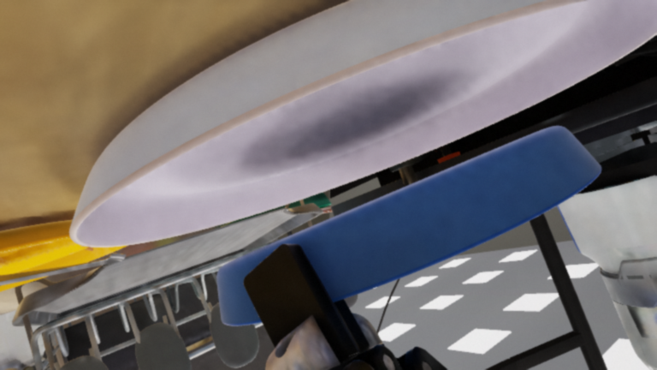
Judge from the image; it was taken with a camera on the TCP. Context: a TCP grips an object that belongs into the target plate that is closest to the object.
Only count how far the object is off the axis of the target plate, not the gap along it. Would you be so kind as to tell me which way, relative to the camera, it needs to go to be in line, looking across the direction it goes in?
Toward the camera

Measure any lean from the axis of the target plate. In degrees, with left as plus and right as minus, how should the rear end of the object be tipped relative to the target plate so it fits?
+3°

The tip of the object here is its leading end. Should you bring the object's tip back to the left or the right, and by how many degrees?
The right, 3°
